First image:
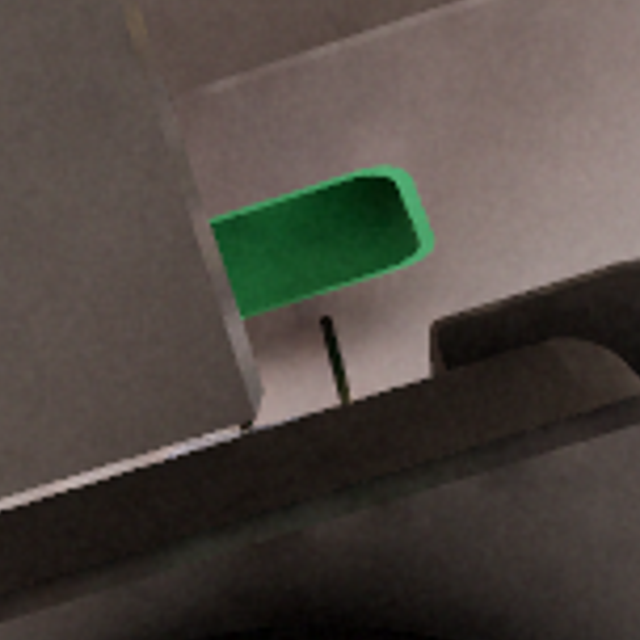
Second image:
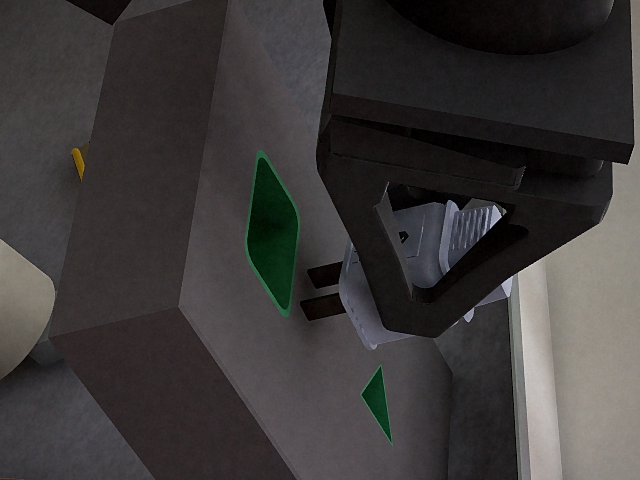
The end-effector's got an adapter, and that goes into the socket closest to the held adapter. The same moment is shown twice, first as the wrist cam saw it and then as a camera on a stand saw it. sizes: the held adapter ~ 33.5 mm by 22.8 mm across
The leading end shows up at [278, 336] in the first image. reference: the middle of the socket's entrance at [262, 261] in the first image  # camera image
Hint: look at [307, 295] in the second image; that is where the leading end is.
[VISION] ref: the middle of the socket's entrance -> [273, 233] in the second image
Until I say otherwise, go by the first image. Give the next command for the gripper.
Turn the adapter 8.1 deg anticlockwise, as seen from its tail end. Shift the adapter 21 mm nearer to the camera. Then push it straight in.
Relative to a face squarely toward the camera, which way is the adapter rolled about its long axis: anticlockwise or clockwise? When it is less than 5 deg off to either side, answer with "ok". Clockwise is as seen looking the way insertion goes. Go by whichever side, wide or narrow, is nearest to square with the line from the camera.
ok
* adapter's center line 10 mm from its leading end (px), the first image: [295, 407]
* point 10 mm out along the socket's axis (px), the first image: [280, 337]
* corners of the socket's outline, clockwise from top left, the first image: [77, 267], [389, 165], [426, 256], [152, 344]
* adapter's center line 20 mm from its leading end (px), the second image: [377, 279]
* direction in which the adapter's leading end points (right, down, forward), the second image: [-0.91, 0.22, 0.35]
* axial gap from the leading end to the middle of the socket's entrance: 1 mm
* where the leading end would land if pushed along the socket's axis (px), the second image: [305, 295]
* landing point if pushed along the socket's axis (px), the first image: [277, 331]
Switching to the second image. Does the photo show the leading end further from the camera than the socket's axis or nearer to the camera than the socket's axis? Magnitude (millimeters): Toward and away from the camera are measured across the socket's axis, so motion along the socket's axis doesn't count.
further, 12 mm
